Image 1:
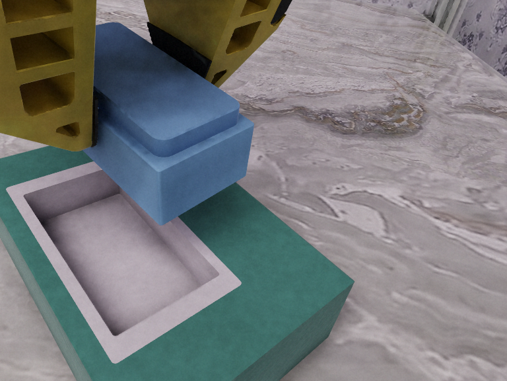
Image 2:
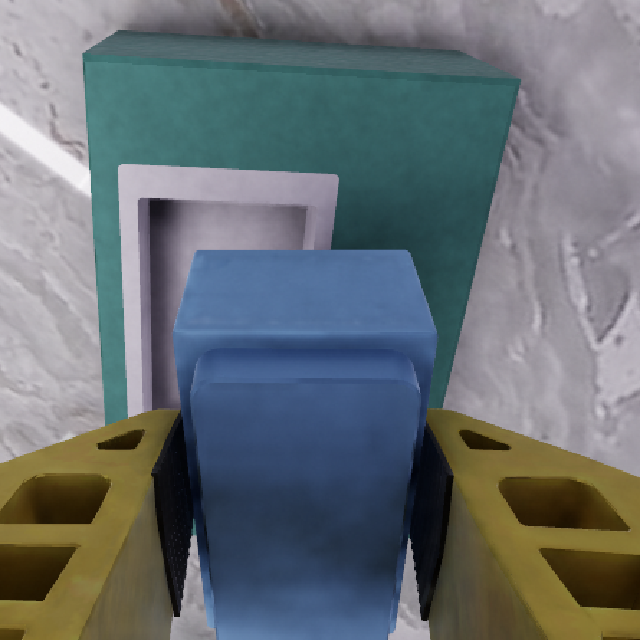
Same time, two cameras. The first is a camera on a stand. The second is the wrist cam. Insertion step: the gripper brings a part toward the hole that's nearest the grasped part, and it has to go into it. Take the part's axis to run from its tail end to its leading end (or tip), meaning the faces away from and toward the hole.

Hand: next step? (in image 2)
Tilt the part's tail end 4.2° right and 3.6° toward the camera, pivoting on its leading end. Roll it 4.9° clockwise, as seen from its tail end. Shift the part 14.3 mm left and 5.5 mm away from the camera. Then slide it straight in.
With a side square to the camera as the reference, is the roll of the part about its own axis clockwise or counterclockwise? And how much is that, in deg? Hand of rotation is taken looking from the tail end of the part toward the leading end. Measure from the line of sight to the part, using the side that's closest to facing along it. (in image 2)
clockwise, 1.2°
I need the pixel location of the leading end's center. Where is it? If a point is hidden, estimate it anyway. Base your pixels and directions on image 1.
[140, 141]
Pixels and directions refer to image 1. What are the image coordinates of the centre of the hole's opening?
[115, 232]
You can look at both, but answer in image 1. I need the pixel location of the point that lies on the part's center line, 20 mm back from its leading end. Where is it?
[135, 84]
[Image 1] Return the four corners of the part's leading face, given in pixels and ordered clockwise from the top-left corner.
[40, 110], [126, 82], [247, 175], [160, 227]
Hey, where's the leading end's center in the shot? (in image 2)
[299, 409]
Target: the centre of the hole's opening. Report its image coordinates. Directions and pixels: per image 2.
[222, 344]
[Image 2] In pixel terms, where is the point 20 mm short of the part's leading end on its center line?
[302, 514]
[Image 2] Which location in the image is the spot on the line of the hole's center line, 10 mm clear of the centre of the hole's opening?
[221, 374]
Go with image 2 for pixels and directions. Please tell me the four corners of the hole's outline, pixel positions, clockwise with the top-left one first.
[137, 197], [318, 205], [290, 461], [144, 458]
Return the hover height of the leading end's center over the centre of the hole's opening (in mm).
26.9 mm
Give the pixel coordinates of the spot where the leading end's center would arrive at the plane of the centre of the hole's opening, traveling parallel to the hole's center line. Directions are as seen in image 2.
[288, 320]
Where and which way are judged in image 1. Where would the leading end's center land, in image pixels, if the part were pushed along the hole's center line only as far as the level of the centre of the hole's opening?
[143, 205]
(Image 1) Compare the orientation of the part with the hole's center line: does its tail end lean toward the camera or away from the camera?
toward
